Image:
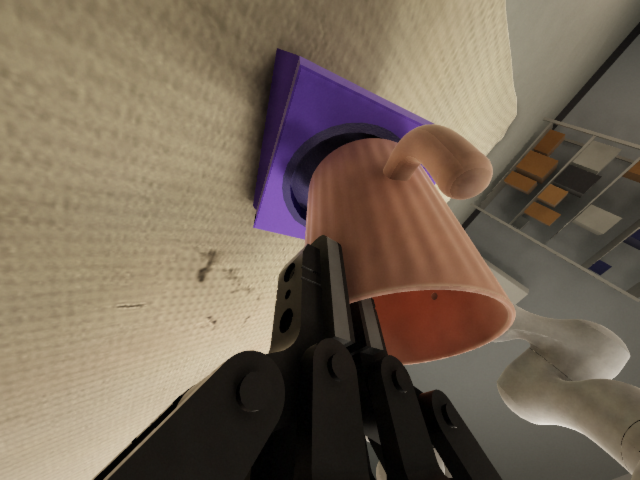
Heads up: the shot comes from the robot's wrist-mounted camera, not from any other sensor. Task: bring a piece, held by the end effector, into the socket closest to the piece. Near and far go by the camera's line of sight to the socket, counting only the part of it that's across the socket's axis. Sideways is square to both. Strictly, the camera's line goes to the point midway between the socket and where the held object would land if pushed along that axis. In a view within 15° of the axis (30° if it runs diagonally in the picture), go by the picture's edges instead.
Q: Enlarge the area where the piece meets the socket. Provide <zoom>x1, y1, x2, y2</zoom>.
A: <zoom>170, 50, 500, 380</zoom>
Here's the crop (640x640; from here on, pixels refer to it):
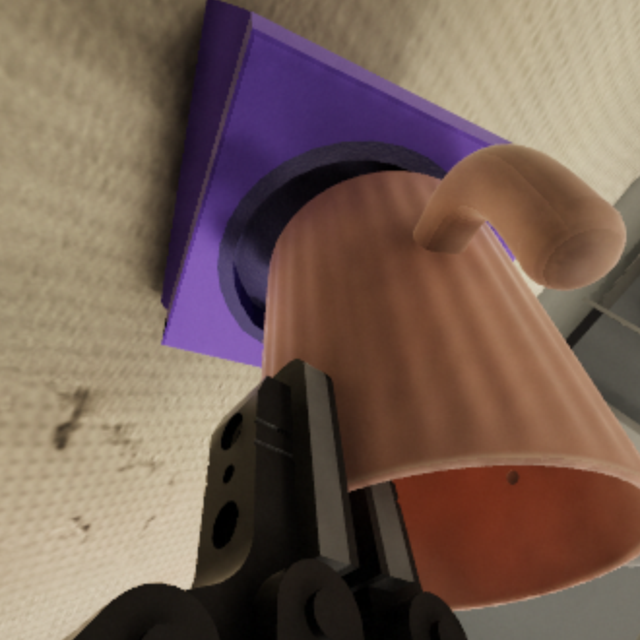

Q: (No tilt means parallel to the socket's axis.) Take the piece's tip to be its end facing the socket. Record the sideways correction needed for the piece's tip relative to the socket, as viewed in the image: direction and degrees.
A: Left, 3.3°

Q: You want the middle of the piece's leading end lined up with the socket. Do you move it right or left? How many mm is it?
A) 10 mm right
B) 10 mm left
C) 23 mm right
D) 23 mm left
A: B
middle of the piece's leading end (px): [375, 275]
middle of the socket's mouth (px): [344, 274]
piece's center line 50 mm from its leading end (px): [402, 384]
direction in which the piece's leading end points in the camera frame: [-0.02, -0.74, 0.68]
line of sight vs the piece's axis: 37.4°
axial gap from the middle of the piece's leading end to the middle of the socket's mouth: 6 mm
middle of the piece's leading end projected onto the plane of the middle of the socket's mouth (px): [372, 265]
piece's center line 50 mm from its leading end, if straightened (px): [412, 382]
